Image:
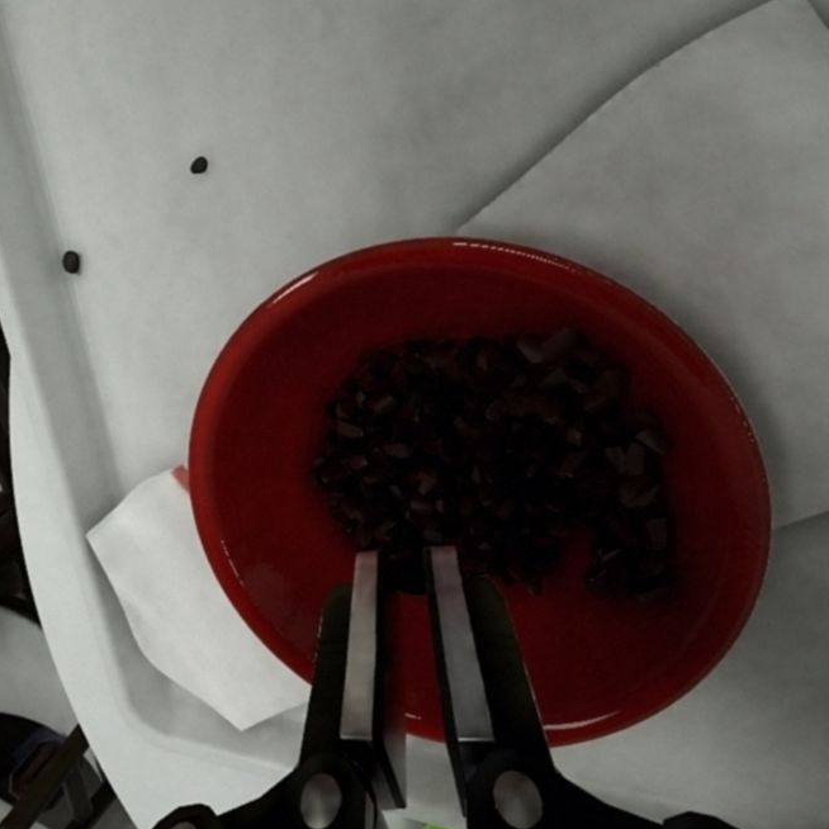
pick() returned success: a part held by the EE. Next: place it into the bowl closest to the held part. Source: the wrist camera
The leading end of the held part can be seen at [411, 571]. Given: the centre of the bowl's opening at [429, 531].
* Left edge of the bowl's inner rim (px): [208, 461]
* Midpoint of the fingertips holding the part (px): [413, 580]
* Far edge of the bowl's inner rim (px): [383, 712]
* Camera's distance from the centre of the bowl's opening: 13.8 cm
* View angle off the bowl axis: 33.0 degrees
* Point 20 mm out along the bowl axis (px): [419, 574]
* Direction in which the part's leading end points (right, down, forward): [0.15, -0.30, 0.94]
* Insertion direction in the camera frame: [0.31, -0.26, 0.91]
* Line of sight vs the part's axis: 39.3 degrees
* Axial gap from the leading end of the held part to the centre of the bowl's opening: 32.7 mm
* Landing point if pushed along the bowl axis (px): [430, 500]
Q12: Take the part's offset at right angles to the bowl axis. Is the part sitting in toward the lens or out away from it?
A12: in
